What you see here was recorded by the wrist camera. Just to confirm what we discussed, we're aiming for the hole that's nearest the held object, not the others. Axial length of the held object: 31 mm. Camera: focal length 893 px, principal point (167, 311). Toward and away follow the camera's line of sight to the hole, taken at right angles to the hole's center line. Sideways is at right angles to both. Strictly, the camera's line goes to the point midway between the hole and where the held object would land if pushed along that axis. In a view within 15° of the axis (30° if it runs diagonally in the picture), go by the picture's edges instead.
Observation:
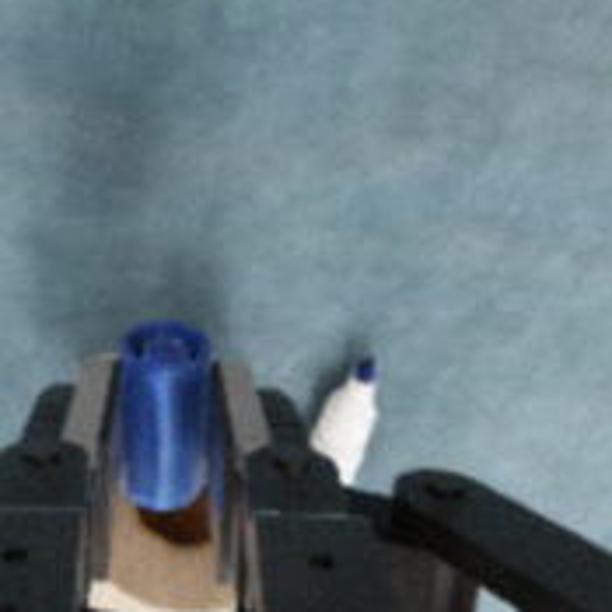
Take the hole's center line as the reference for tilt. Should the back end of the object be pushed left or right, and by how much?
Right, 15°
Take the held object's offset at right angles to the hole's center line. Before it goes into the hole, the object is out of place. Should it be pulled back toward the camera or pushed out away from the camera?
Pushed out
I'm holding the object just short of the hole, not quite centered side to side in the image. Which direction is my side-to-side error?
Leftward.
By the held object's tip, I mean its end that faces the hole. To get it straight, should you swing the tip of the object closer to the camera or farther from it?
farther
